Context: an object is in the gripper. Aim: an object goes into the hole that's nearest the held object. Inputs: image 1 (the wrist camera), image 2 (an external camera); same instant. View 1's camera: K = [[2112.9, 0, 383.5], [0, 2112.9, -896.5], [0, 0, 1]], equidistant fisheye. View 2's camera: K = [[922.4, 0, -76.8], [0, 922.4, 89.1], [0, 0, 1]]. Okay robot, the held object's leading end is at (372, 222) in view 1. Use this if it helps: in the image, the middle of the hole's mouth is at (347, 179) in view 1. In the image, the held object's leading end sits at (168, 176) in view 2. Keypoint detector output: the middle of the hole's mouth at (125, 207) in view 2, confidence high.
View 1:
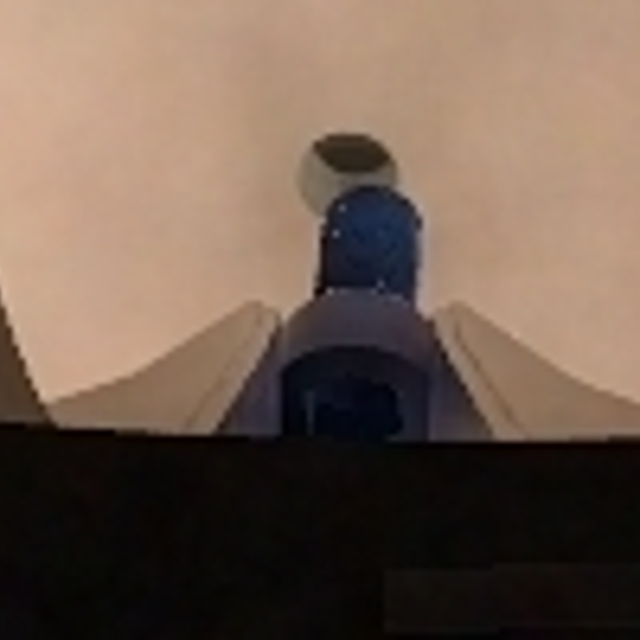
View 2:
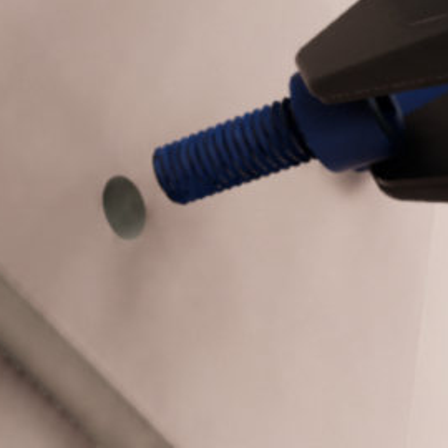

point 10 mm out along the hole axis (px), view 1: (341, 217)
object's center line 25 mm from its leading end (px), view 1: (354, 387)
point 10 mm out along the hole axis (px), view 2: (184, 193)
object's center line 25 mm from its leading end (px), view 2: (354, 110)
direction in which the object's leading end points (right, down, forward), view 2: [-0.71, 0.37, 0.60]
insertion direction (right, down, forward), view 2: [-0.62, 0.28, 0.74]
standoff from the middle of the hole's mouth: 9 mm
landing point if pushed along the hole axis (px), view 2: (117, 190)
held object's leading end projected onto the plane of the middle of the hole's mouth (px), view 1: (376, 188)

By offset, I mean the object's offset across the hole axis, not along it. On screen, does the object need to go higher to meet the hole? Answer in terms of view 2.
No

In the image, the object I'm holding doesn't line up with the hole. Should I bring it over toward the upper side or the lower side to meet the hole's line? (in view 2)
lower

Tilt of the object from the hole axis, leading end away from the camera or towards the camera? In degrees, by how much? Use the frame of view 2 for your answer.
towards, 9°

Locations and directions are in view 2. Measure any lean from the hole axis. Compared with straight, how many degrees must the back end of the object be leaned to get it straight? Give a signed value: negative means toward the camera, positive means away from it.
-9°
